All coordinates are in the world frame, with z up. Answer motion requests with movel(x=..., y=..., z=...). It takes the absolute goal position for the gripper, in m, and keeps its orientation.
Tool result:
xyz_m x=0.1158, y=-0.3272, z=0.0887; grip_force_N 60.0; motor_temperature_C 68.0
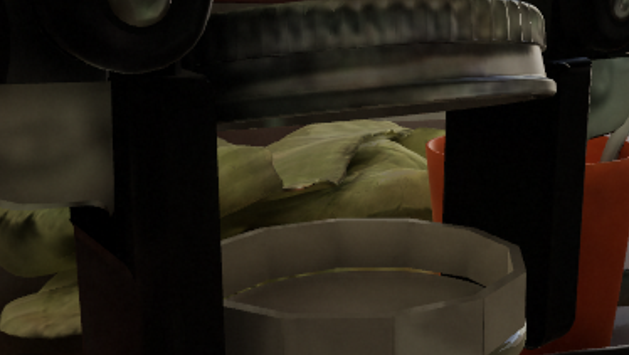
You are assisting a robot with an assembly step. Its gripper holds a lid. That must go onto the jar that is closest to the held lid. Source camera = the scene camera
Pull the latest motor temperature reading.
68.0 C
